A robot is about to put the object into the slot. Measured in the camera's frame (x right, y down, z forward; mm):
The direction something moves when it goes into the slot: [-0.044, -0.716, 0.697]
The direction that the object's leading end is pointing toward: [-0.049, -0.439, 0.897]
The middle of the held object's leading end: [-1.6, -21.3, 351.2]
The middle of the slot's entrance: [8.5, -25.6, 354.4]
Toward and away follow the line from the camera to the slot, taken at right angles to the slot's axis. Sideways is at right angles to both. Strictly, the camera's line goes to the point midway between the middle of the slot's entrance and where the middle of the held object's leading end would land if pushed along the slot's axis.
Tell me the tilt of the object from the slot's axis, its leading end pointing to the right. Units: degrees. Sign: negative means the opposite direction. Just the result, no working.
-2

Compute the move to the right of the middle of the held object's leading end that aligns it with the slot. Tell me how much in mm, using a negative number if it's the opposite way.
+10

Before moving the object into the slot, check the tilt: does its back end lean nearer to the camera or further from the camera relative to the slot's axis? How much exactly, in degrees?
20 deg nearer
